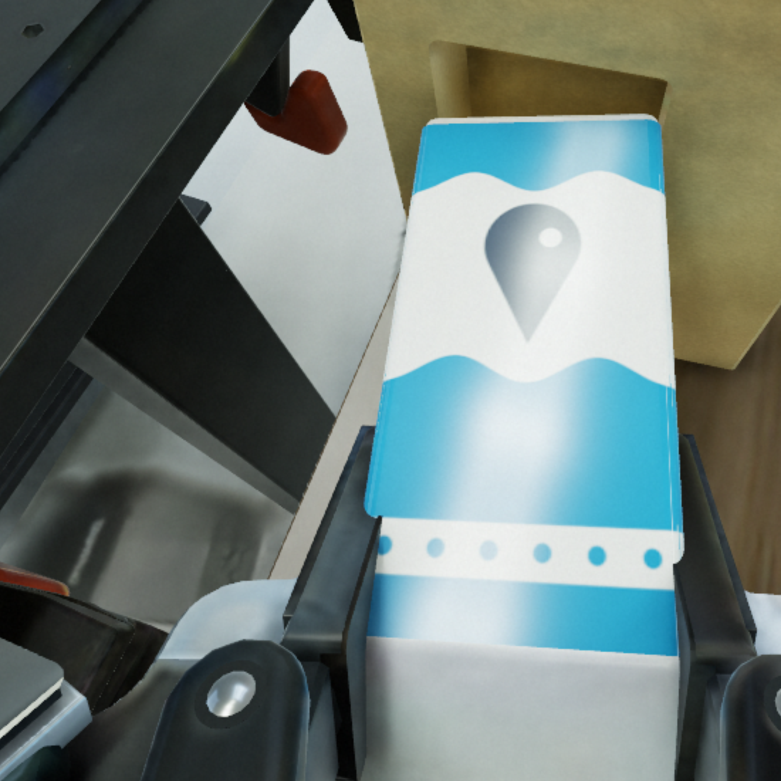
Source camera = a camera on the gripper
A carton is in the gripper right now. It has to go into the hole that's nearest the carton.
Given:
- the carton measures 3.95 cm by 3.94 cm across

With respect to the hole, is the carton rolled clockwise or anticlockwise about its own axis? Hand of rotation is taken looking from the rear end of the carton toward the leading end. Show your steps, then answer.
Across its leading end, its midline runs from (447,182) to (652,177)
Matched to the hole, that would run from (445,174) to (651,185)
So it's rolled about 7° anticlockwise
Answer: anticlockwise

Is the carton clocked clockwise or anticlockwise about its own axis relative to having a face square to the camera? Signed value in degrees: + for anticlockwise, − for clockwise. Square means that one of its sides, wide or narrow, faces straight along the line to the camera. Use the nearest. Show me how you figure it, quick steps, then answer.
Across its leading end, its midline runs from (447,182) to (652,177)
Square to the camera, that would run from (445,175) to (651,184)
So it's rolled about 6° anticlockwise
Answer: 6

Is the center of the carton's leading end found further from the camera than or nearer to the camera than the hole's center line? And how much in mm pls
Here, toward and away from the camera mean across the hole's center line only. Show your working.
Leading end at (548,179), hole at (545,142)
Gap along the axis ≈ 3.6 mm
Pushed straight in, it lands at (552,165)
Its miss has a component of 20.2 px further from the camera
Scale that way ≈ 3.39 px/mm
Offset = 20.2 / 3.39 = 6.0 mm
Answer: 6.0 mm further

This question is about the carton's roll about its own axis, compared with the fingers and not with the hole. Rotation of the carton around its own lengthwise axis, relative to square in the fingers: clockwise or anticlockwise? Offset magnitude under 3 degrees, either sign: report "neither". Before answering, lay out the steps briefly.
Across its leading end, its midline runs from (447,182) to (652,177)
Square in the fingers, that would run from (445,175) to (651,184)
So it's rolled about 6° anticlockwise
Answer: anticlockwise

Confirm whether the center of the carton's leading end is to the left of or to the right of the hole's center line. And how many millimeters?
2.4 mm right

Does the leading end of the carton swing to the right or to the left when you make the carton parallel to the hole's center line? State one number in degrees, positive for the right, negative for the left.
10

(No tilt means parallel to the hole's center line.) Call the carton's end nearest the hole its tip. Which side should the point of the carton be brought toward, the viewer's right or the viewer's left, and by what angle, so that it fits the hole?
The viewer's right, 10°

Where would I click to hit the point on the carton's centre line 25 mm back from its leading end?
(542,300)

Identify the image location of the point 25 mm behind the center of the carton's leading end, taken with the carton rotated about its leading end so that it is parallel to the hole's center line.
(517,296)
